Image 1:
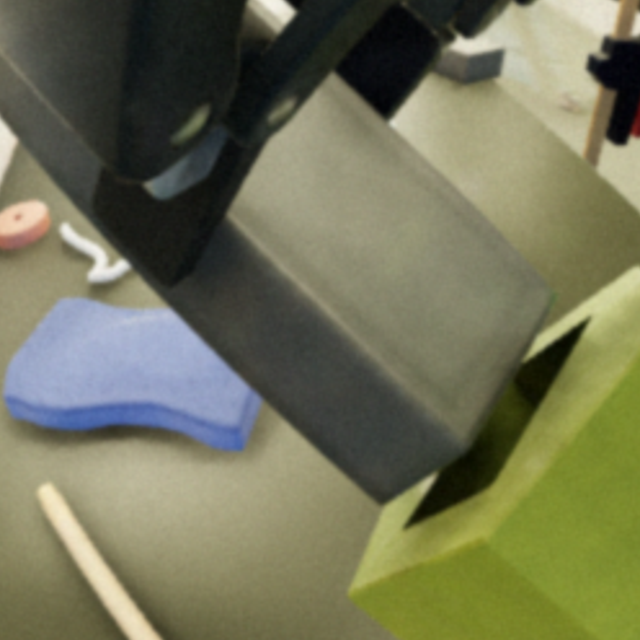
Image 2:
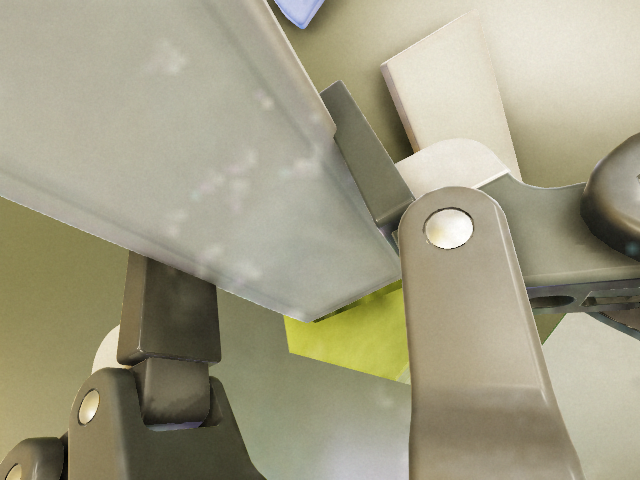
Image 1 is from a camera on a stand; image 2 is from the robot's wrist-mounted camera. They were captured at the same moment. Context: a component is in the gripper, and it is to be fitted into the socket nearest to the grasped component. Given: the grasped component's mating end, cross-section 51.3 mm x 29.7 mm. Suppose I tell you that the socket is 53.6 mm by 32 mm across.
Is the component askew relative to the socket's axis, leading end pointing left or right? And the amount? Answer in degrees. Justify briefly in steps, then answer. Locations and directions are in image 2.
Leading end at (348, 269)
50 mm back along its center line: (283, 210)
If it were straight, that would be at (286, 209)
The difference has a component of 2.7 px left
At about 3.02 px/mm, that's 2.7 / 3.02 = 0.9 mm
Its tail end leans asin(0.9 / 50) = 1° that way, so its leading end points right
Answer: right, 1 deg

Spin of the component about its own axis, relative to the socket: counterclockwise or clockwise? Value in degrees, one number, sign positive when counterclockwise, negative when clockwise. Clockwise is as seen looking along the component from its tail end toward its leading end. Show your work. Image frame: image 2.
Across its leading end, its midline runs from (299, 294) to (401, 242)
Matched to the socket, that would run from (298, 292) to (402, 245)
So it's rolled about 3° counterclockwise
Answer: 3

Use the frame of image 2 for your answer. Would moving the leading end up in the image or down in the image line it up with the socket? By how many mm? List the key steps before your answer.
Leading end at (348, 269), socket at (357, 268)
Gap along the axis ≈ 6.7 mm
Pushed straight in, it lands at (353, 275)
Its miss has a component of 5.6 px down in the image
Scale that way ≈ 2.09 px/mm
Offset = 5.6 / 2.09 = 2.7 mm
Answer: up, 2.7 mm
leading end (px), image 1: (478, 398)
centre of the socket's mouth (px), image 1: (500, 418)
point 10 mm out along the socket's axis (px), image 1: (465, 383)
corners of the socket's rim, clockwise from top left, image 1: (506, 373), (595, 311), (492, 485), (398, 534)
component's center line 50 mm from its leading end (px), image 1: (293, 219)
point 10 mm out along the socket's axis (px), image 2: (349, 260)
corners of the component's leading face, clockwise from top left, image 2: (292, 267), (387, 216), (417, 272), (307, 325)
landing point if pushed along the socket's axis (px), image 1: (501, 422)
